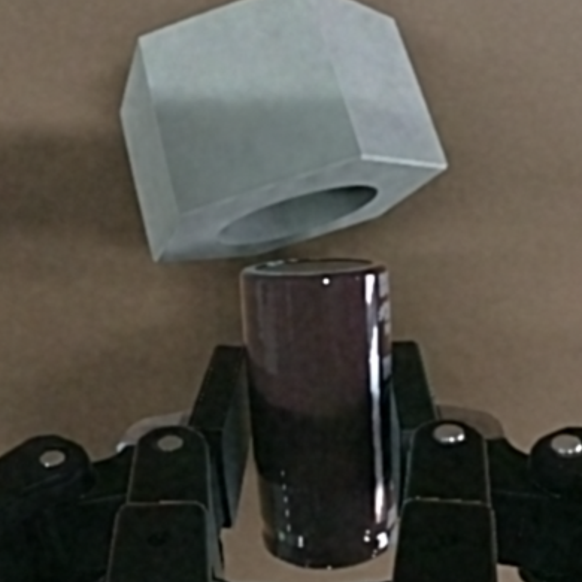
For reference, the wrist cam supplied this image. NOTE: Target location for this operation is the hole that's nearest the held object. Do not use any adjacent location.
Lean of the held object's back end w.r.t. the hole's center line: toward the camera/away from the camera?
away

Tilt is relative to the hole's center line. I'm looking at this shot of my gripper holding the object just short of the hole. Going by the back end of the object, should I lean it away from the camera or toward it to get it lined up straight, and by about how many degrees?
Toward the camera, 14°

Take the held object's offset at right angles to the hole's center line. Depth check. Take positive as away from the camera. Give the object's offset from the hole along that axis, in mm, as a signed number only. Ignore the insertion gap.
+12

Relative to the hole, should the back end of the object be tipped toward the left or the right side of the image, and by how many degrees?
Toward the right side, 14 degrees

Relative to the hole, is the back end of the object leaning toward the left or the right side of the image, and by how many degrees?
Toward the left side, 14 degrees
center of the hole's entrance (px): x=297, y=216
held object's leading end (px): x=313, y=265
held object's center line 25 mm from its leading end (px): x=320, y=386
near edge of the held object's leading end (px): x=311, y=274
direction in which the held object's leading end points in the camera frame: [-0.05, -1.00, 0.00]
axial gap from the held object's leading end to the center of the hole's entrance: 8 mm
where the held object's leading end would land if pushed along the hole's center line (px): x=302, y=229
